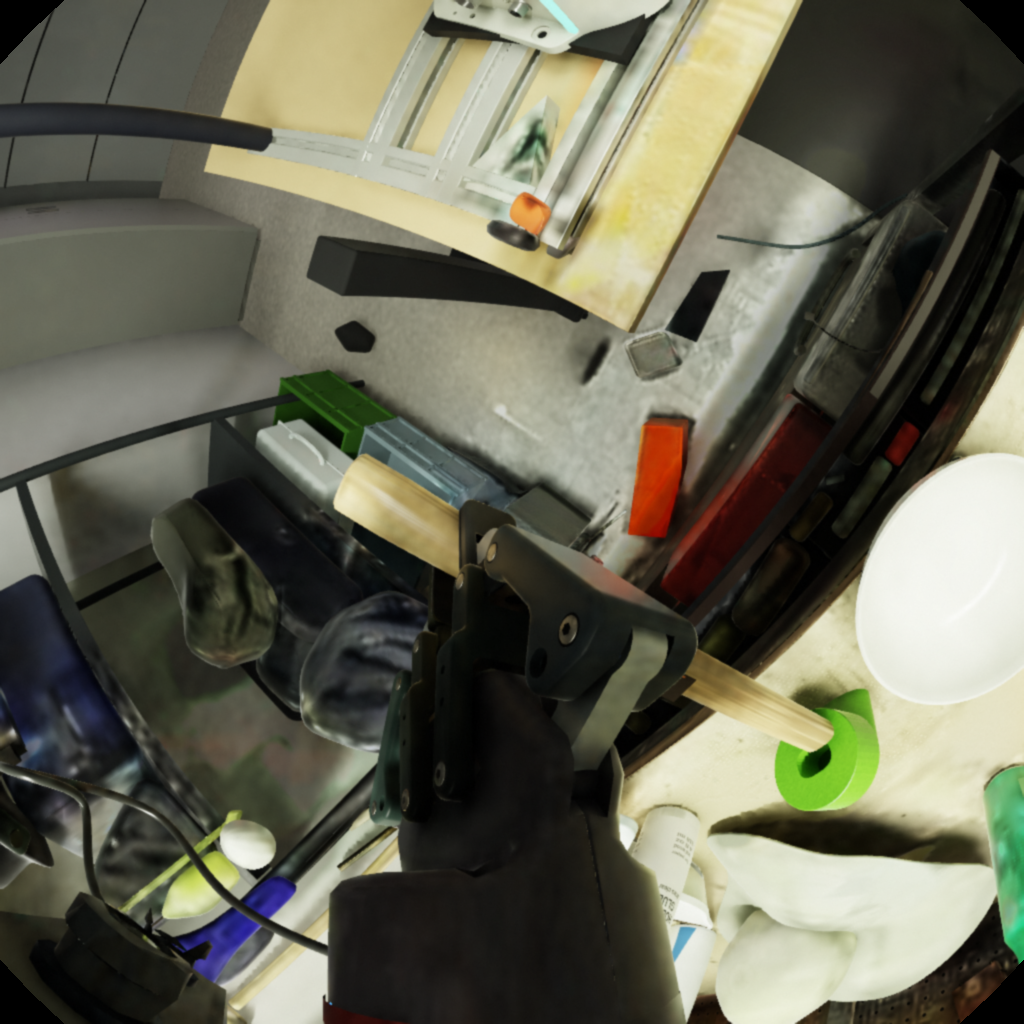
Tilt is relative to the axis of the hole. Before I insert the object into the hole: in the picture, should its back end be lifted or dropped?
Dropped
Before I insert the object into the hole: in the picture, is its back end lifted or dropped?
Lifted
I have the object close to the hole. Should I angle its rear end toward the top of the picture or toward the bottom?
Bottom
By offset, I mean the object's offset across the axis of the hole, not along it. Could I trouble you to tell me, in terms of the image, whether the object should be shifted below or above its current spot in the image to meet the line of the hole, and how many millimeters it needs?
Below, 14.0 mm
